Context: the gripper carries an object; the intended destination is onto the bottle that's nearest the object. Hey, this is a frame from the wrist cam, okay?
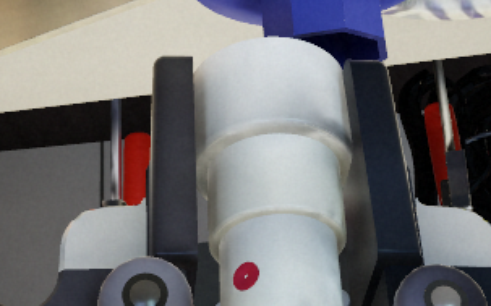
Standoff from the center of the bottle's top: 5.2 mm
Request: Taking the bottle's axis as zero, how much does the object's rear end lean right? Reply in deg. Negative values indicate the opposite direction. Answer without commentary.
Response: +1
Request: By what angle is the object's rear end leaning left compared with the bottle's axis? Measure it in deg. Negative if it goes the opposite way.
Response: -1
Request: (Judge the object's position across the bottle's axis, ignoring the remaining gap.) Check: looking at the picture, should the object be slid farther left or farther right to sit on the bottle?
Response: Farther right
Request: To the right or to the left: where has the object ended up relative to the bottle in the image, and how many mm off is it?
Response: To the left, 11.1 mm
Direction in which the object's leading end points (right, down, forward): [-0.05, -0.74, 0.68]
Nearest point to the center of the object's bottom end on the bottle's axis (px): (330, 84)
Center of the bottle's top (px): (327, 57)
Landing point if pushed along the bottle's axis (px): (264, 62)
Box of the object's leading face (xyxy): [188, 35, 345, 137]
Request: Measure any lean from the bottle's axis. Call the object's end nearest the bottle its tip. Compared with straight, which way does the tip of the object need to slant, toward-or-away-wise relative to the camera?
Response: Toward the camera
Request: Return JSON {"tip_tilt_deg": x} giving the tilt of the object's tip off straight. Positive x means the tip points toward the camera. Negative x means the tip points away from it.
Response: {"tip_tilt_deg": -16}
